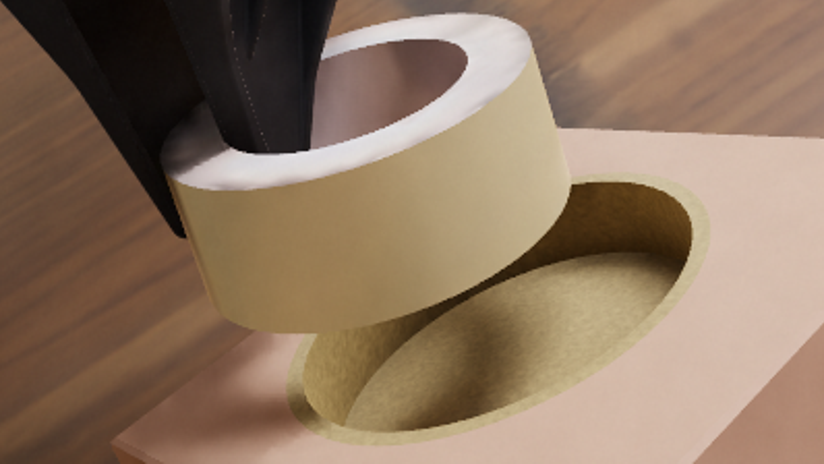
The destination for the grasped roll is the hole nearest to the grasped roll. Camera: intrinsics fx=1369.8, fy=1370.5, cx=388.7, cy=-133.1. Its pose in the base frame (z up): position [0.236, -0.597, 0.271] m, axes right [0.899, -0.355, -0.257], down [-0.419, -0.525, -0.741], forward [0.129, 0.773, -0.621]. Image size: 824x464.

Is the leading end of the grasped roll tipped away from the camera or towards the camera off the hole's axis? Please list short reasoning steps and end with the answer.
If it were straight, the grasped roll would be seen about 69° from end-on
It's seen about 65° from end-on
Its rear end leans 69 - 65 = 4° towards the camera, so its leading end points away from the camera
Final answer: Away

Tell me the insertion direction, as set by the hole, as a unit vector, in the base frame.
[0.00, -0.52, -0.86]

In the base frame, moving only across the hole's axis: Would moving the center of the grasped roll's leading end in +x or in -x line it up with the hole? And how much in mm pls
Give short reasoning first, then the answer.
Move right ≈ 12.0 mm, along [1.00, -0.04, 0.02]
Move away from the camera ≈ -14.8 mm, along [0.04, 0.85, -0.52]
x: 12.0 × 1.0 + -14.8 × 0.04 = 11.4 mm
Final answer: 11.4 mm +x

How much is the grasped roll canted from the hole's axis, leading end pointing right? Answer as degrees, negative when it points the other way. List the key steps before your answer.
Leading end at (387, 222)
20 mm back along its center line: (355, 124)
If it were straight, that would be at (343, 126)
The difference has a component of 12.3 px right
At about 5.52 px/mm, that's 12.3 / 5.52 = 2.2 mm
Its rear end leans asin(2.2 / 20) = 6° that way, so its leading end points left
Final answer: -6

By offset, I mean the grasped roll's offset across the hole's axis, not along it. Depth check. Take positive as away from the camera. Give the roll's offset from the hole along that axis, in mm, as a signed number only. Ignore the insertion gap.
+14.8

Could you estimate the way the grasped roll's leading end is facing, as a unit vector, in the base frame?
[-0.11, -0.45, -0.89]

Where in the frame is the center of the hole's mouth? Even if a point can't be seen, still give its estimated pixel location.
(493, 293)

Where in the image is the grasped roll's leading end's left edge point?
(206, 287)

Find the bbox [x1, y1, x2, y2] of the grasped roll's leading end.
[207, 132, 569, 333]

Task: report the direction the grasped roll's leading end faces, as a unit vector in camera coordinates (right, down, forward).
[0.29, 0.94, 0.19]

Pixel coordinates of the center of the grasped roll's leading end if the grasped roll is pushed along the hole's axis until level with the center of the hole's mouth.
(418, 290)
